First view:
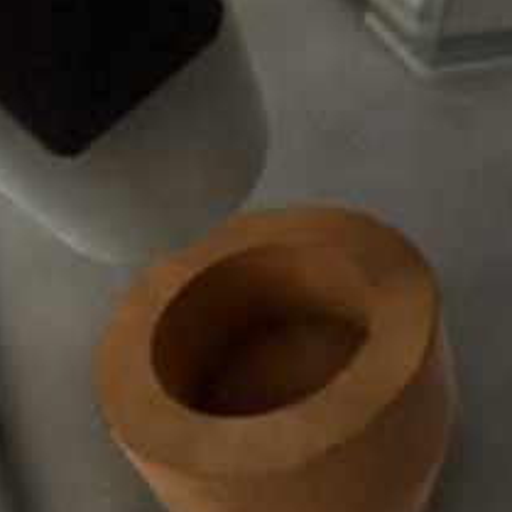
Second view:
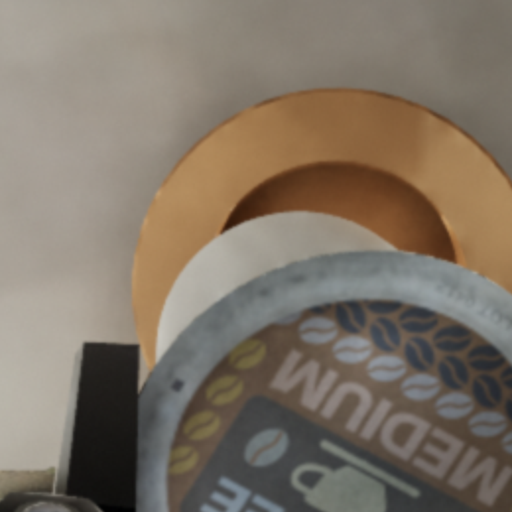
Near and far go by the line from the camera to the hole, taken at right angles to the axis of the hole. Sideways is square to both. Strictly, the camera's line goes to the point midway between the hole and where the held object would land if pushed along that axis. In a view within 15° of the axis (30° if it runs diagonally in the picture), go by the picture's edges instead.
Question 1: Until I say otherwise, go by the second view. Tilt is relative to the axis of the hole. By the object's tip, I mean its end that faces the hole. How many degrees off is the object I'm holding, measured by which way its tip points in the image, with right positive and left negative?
-10°
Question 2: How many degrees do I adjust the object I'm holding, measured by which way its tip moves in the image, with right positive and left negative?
10°
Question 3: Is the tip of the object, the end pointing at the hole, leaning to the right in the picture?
No
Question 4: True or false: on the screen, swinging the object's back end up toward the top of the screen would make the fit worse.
False
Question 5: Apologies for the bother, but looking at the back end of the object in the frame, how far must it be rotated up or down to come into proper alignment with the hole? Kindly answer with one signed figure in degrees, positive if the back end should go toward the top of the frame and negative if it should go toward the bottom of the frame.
+10°
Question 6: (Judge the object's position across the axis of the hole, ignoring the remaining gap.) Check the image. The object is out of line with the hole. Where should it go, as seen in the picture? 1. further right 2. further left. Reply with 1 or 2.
1
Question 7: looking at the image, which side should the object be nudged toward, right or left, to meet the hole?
right
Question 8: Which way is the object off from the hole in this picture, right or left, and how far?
Left, 5.6 mm
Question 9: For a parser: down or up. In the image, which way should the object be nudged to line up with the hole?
up
